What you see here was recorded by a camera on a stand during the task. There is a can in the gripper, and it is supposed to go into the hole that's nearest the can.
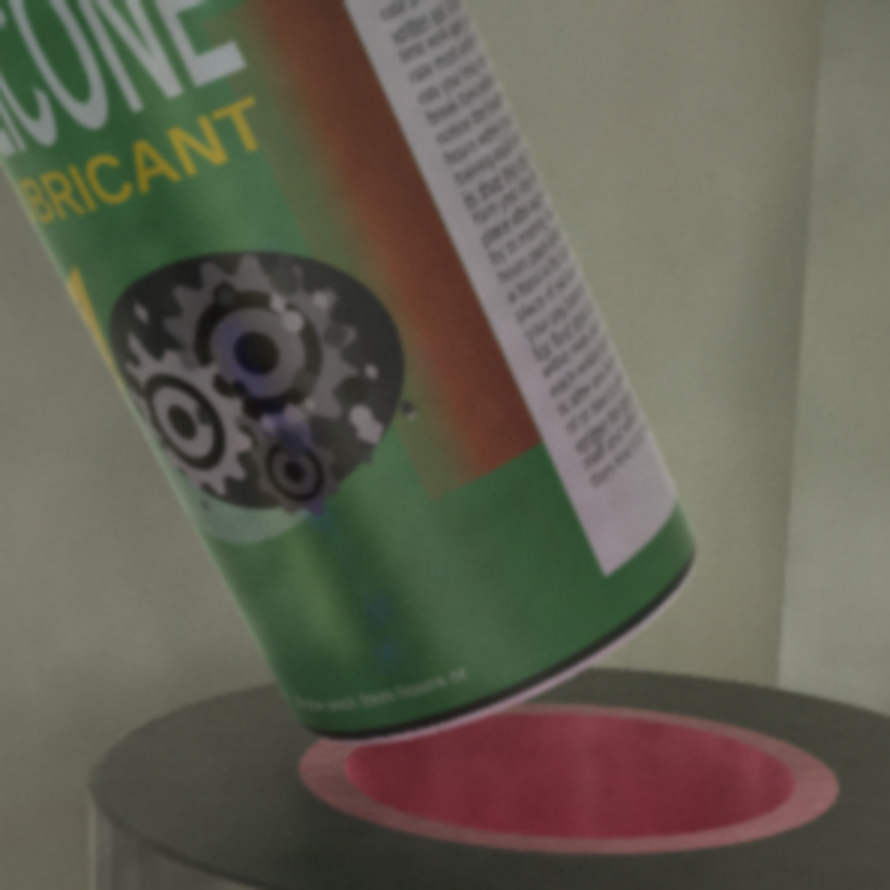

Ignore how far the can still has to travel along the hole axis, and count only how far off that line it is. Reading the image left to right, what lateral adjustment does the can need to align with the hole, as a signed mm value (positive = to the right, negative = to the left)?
+11 mm

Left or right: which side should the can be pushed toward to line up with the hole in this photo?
right

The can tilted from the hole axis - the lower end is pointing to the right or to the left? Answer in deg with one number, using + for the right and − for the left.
26

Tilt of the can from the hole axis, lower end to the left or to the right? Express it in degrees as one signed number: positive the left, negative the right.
-26

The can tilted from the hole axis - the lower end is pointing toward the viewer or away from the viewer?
Away

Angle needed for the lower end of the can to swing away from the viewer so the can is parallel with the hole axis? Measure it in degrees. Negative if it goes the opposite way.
-8
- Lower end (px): (503, 637)
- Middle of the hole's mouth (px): (573, 770)
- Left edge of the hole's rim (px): (345, 762)
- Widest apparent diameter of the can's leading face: 427 px
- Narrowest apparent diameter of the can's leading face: 134 px
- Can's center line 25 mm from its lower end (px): (433, 491)
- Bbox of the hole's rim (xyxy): [345, 713, 795, 838]
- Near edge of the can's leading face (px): (510, 714)
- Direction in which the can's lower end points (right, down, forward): [0.35, 0.85, 0.40]
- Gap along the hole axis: 20 mm
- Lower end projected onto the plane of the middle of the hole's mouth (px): (499, 765)
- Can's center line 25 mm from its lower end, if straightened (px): (509, 474)
